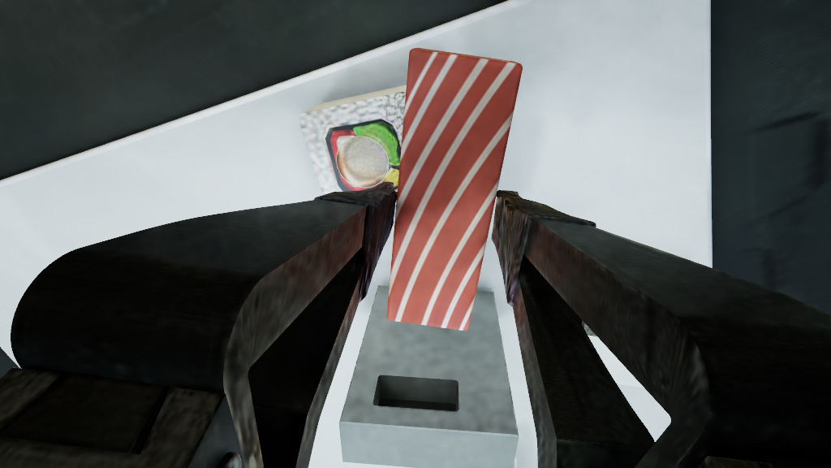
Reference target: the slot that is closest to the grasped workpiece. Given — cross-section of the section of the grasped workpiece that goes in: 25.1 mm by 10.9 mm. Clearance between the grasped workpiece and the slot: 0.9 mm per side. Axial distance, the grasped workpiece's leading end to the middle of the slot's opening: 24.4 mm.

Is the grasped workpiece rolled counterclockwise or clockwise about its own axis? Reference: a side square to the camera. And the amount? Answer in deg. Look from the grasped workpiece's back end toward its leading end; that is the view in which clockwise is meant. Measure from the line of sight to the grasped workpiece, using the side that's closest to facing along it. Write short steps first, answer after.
Across its leading end, its midline runs from [388, 310] to [467, 321]
Square to the camera, that would run from [388, 309] to [467, 322]
So it's rolled about 2° counterclockwise
Final answer: Counterclockwise, 2°

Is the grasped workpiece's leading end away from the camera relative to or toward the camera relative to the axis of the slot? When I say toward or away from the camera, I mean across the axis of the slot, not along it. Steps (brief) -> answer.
Leading end at [427, 316], slot at [416, 392]
Gap along the axis ≈ 24.4 mm
Pushed straight in, it lands at [425, 374]
Its miss has a component of 18.7 px away from the camera
Scale that way ≈ 2.33 px/mm
Offset = 18.7 / 2.33 = 8.0 mm
Final answer: Away

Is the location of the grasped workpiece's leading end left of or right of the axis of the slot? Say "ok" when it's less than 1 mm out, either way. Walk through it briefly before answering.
Leading end at [427, 316], slot at [416, 392]
Gap along the axis ≈ 24.4 mm
Pushed straight in, it lands at [425, 374]
Its miss has a component of 8.5 px right
Scale that way ≈ 3.01 px/mm
Offset = 8.5 / 3.01 = 2.8 mm
Final answer: Right

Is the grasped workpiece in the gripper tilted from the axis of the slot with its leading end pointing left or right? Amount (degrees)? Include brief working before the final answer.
Leading end at [427, 316]
50 mm back along its center line: [451, 161]
If it were straight, that would be at [433, 160]
The difference has a component of 17.7 px right
At about 3.87 px/mm, that's 17.7 / 3.87 = 4.6 mm
Its back end leans asin(4.6 / 50) = 5° that way, so its leading end points left
Final answer: Left, 5°

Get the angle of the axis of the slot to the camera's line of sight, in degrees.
42°

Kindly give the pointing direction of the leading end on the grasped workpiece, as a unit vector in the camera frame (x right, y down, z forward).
[-0.11, 0.89, 0.45]

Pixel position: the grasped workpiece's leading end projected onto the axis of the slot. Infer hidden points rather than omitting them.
[418, 332]
